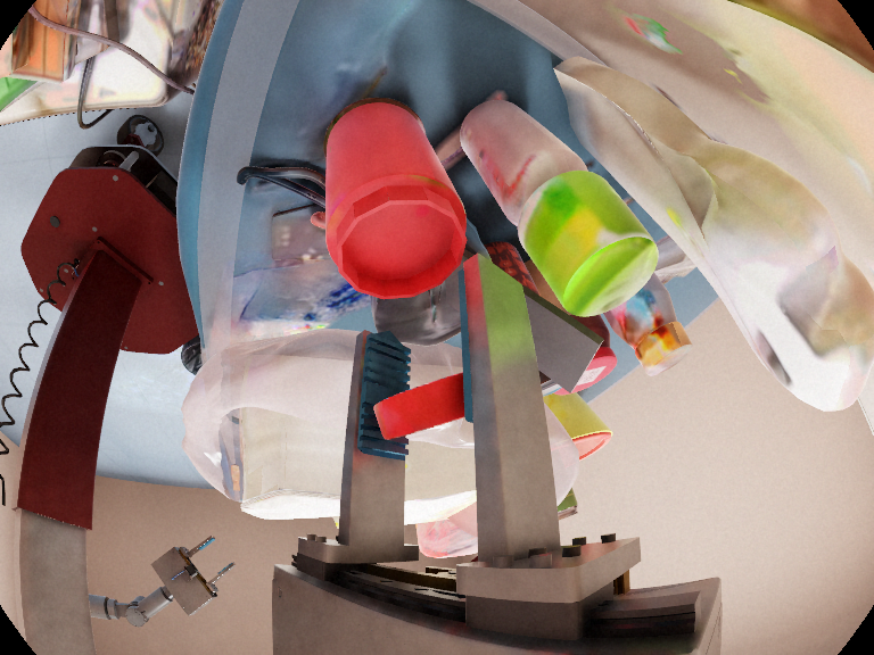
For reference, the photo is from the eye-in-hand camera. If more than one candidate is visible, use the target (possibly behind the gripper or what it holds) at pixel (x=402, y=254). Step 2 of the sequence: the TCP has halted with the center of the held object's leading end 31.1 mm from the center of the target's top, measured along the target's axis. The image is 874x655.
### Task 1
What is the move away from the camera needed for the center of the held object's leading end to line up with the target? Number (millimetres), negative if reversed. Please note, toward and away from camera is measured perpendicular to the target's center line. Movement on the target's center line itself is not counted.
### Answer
-31.6
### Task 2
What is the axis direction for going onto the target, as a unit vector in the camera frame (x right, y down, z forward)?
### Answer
[-0.23, -0.79, 0.57]
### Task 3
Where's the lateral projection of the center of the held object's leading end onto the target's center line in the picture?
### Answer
(423, 334)
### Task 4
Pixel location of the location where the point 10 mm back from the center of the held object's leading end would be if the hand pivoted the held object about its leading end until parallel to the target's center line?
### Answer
(449, 412)
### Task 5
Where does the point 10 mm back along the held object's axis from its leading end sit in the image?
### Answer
(451, 413)
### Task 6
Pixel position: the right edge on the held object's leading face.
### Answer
(508, 362)
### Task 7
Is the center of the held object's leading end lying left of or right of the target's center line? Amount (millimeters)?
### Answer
1.4 mm right
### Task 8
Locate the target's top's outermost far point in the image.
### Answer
(413, 296)
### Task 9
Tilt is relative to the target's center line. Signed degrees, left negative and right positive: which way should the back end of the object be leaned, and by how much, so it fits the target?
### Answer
-3°
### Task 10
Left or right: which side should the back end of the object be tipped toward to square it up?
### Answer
Left
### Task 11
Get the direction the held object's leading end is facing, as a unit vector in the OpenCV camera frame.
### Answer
[-0.31, -0.92, 0.24]
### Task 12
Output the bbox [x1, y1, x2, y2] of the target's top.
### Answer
[337, 199, 465, 298]
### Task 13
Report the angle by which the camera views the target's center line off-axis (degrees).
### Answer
42
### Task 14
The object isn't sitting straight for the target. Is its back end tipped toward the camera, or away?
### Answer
Away
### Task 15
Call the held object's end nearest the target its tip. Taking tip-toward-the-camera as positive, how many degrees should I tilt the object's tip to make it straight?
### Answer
-21 degrees
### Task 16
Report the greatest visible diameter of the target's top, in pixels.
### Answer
130
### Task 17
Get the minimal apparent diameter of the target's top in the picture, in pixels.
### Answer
96
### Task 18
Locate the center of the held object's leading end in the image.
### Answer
(441, 385)
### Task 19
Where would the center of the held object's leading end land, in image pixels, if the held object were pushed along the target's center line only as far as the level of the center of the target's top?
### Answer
(422, 313)
